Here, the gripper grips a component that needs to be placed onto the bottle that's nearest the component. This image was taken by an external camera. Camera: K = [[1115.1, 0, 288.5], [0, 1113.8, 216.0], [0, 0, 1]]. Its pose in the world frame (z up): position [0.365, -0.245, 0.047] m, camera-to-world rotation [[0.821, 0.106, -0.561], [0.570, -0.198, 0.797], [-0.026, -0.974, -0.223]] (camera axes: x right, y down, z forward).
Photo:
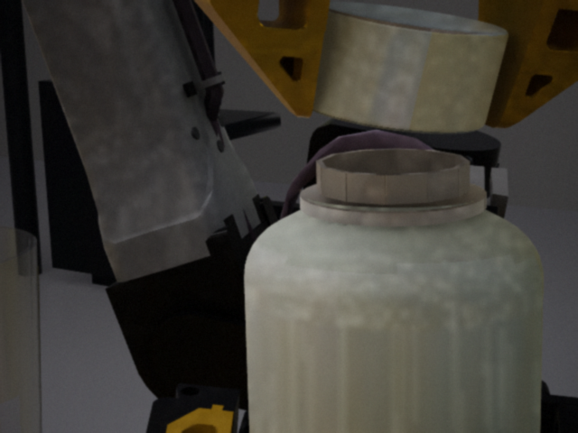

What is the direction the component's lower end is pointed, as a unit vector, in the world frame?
[-0.17, -0.05, -0.98]
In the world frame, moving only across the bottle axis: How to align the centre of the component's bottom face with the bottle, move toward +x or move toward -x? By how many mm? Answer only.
+x, 0.1 mm
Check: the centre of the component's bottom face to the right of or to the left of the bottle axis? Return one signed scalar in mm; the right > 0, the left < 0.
0.0
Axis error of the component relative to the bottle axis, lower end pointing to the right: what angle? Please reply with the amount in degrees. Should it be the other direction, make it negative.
-10
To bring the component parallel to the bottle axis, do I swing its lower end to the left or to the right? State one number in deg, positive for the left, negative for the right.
-10
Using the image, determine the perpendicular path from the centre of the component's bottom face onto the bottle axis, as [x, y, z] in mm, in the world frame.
[0.1, -0.2, 0.0]
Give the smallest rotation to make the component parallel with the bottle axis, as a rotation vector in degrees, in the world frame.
[3, -10, 0]
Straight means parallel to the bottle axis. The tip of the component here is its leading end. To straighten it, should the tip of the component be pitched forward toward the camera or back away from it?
The tip should be pitched forward toward the camera.
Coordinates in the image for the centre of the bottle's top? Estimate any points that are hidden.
(391, 161)
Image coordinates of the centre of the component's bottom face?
(390, 114)
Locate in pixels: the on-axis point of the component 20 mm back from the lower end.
(405, 29)
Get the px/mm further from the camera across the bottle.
0.7
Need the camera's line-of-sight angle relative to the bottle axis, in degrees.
80°
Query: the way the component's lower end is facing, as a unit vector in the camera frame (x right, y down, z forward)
[-0.14, 0.95, 0.27]
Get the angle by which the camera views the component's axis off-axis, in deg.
80°
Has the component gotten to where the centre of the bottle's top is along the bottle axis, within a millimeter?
No
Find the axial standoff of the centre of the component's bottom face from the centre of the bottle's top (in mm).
11.0 mm
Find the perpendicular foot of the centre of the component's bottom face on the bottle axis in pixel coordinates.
(390, 114)
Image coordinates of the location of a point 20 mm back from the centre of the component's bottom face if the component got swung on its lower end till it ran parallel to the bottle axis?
(390, 28)
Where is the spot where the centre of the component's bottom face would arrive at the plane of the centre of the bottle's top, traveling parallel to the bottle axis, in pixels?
(391, 160)
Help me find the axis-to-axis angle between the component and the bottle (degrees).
10°
